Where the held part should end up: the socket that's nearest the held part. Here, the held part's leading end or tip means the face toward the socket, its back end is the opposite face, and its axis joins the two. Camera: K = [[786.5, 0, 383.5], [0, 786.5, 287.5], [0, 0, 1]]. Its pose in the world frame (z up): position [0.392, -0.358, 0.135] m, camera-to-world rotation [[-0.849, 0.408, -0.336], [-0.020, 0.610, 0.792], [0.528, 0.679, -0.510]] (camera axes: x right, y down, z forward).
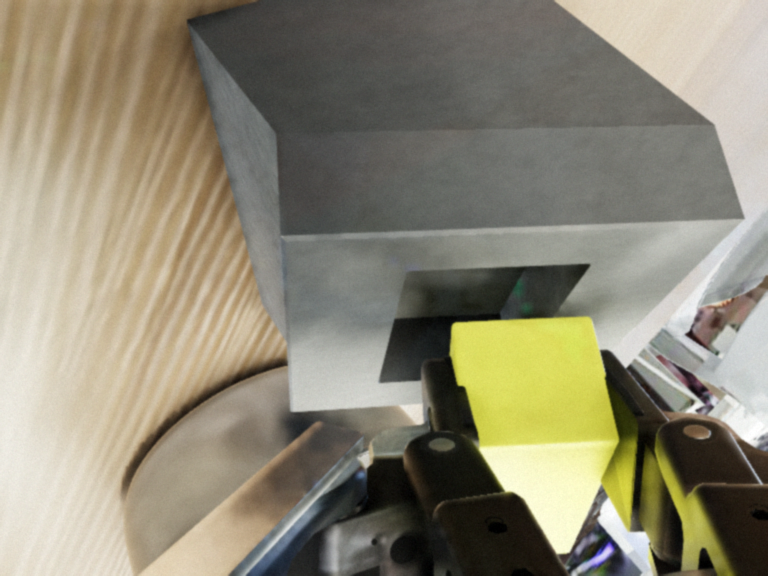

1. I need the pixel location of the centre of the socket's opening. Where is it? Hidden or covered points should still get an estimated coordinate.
[467, 332]
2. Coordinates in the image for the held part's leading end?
[507, 391]
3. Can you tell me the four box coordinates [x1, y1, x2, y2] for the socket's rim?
[376, 263, 592, 383]
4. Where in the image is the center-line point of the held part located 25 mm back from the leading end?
[523, 490]
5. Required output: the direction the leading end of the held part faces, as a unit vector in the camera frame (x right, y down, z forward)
[-0.04, -0.78, 0.62]
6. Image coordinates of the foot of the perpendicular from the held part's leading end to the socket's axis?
[473, 370]
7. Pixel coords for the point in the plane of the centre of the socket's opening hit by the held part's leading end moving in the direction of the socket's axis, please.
[501, 356]
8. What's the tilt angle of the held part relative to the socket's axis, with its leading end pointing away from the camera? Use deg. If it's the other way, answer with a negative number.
+14
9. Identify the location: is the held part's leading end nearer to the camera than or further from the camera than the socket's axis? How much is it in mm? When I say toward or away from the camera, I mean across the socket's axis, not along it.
Further, 19.6 mm
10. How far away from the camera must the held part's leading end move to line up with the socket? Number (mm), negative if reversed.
-19.6
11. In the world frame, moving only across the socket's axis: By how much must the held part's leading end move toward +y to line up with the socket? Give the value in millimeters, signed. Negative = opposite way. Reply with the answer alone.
-17.2
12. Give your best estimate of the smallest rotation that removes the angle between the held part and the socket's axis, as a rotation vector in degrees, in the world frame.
[-12, -3, 7]
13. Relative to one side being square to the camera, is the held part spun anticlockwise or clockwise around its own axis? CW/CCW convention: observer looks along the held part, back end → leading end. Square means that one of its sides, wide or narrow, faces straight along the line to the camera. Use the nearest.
Clockwise
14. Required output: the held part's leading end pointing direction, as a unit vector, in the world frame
[-0.49, 0.01, -0.87]
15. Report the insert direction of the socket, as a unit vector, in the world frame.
[-0.43, -0.22, -0.87]
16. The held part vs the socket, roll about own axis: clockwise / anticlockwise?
Anticlockwise
